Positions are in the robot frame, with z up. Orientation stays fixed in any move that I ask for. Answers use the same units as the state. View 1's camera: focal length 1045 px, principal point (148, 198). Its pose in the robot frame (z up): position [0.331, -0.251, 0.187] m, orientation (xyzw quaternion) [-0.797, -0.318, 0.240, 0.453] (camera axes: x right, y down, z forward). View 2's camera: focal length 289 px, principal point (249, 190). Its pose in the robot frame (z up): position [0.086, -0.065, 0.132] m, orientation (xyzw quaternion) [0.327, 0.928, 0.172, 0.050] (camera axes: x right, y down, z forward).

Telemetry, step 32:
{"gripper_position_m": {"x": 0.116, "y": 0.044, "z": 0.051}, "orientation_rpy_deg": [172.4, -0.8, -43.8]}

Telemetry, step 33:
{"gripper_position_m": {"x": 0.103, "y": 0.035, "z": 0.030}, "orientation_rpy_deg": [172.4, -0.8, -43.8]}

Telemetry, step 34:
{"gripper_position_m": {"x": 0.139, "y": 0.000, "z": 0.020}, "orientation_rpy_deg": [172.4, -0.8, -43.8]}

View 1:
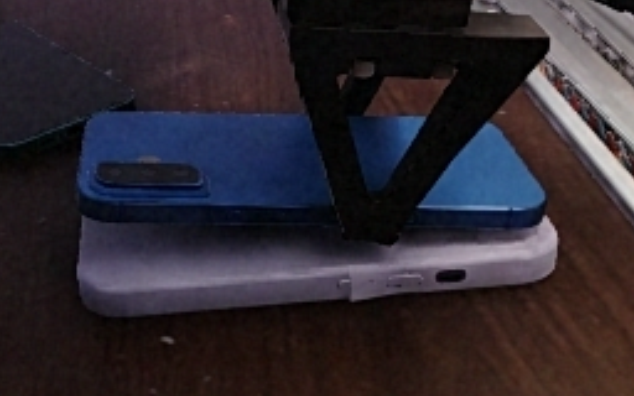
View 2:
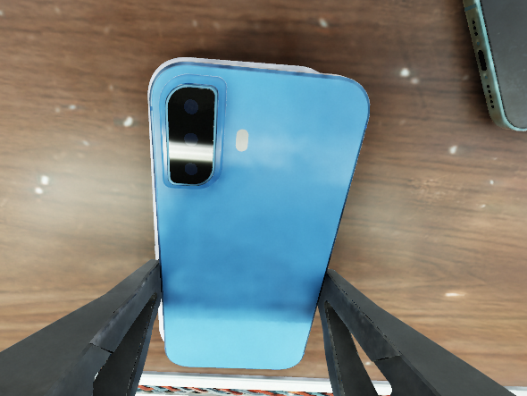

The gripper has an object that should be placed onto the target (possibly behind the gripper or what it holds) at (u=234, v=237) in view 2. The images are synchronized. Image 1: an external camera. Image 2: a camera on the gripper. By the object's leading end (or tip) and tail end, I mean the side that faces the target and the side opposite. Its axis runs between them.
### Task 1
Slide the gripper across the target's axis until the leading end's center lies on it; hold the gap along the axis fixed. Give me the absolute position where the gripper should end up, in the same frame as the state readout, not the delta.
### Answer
{"x": 0.143, "y": -0.003, "z": 0.020}

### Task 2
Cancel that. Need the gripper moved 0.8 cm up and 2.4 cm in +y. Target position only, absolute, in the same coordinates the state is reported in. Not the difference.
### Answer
{"x": 0.139, "y": 0.024, "z": 0.028}
